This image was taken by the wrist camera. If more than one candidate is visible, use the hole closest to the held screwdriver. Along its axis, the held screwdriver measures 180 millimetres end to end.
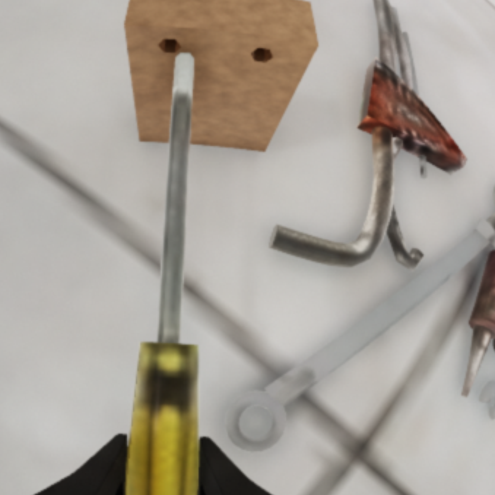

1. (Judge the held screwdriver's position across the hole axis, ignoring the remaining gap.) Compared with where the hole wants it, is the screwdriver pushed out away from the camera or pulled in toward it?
Pushed out

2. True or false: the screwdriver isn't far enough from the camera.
False

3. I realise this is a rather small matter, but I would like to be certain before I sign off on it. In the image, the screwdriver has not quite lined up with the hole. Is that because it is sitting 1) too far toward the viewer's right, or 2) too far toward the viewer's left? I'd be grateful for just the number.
1

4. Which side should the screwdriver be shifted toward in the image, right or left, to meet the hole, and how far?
Left, 6 mm

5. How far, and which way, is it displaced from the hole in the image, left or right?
6 mm right
